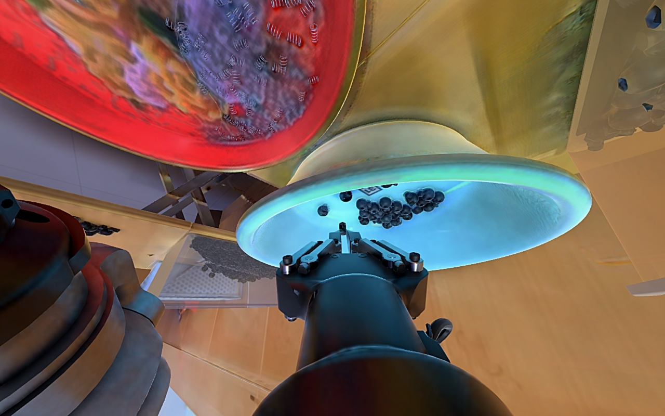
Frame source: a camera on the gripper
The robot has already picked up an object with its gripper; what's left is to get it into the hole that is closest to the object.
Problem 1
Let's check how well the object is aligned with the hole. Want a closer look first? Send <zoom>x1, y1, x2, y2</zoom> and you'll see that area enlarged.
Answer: <zoom>270, 160, 370, 260</zoom>
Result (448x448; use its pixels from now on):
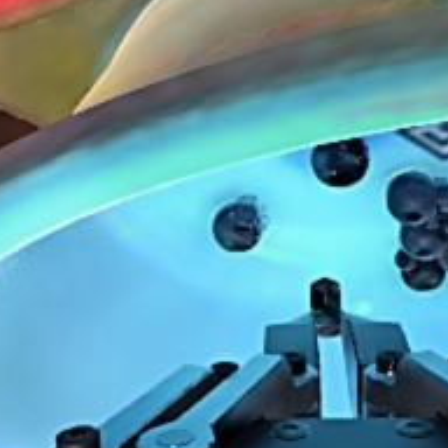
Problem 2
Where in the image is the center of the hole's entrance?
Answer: (341, 178)
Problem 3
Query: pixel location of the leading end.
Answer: (324, 278)
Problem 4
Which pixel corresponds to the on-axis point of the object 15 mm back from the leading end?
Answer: (327, 329)
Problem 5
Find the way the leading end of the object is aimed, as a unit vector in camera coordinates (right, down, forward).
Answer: [-0.02, -0.85, 0.52]
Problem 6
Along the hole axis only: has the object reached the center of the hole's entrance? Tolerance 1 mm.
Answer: no
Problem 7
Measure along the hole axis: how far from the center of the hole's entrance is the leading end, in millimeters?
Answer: 36.3 mm
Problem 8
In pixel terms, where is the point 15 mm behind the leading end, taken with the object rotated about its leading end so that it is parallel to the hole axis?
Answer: (326, 330)
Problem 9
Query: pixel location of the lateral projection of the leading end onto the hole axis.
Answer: (347, 290)
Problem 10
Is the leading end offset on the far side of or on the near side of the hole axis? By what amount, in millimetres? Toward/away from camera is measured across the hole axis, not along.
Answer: near side, 9.1 mm
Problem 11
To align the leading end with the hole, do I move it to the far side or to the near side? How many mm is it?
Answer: far side, 9.1 mm
